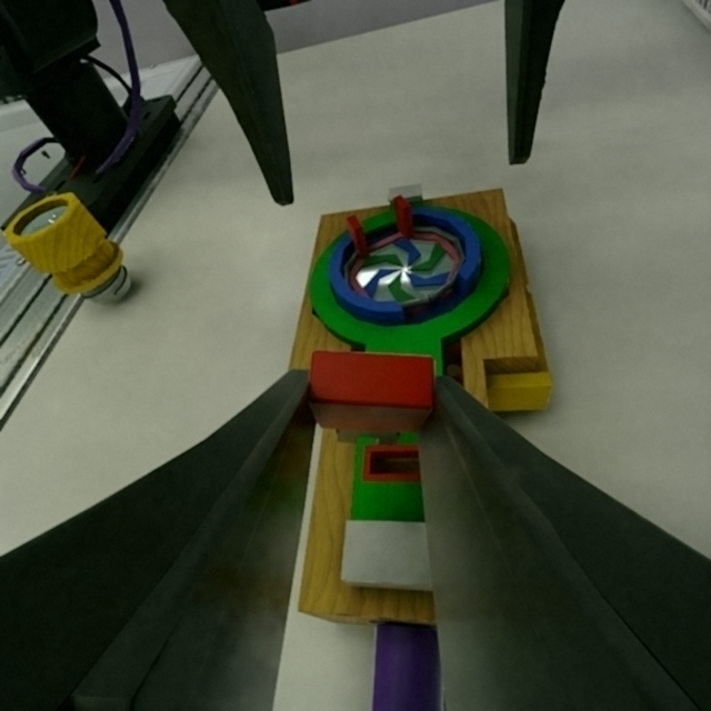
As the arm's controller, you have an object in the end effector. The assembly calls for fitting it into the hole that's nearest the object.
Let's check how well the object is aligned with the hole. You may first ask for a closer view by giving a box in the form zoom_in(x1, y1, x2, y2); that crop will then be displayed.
zoom_in(260, 260, 510, 510)
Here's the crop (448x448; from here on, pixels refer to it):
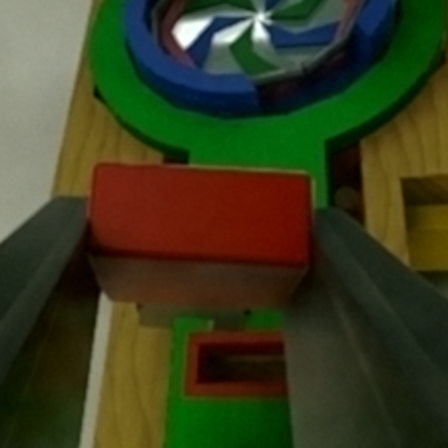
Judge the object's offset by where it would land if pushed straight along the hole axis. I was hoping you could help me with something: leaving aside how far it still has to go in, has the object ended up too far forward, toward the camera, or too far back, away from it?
back
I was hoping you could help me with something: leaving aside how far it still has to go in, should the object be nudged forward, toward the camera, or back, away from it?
forward
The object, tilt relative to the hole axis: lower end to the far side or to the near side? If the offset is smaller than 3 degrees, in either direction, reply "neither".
Far side
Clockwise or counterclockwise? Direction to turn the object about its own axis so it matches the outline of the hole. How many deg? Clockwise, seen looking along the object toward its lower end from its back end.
Counterclockwise, 0.3 degrees
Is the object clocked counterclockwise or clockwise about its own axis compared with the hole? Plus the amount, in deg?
Clockwise, 0.3 degrees
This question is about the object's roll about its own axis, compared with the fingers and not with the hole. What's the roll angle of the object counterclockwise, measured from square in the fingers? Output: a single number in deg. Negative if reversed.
-0.2
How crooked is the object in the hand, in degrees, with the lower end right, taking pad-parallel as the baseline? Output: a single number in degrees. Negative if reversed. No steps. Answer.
0.0
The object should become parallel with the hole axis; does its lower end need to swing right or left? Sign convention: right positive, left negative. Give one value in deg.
6.7
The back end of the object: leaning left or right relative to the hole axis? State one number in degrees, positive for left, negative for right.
-6.7
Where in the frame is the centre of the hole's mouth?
(251, 363)
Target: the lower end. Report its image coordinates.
(191, 319)
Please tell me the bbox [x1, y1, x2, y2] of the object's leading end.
[146, 306, 237, 332]
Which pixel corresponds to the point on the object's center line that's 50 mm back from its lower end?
(200, 217)
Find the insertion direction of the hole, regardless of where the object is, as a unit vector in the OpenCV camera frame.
[0.22, 0.58, 0.78]
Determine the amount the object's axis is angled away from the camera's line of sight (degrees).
11.4 degrees
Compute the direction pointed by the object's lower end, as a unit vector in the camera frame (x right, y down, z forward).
[0.01, 0.38, 0.92]
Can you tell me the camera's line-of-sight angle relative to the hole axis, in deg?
23.1 degrees
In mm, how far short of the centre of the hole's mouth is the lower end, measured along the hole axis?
12 mm
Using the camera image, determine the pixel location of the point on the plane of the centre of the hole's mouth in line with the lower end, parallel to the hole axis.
(206, 349)
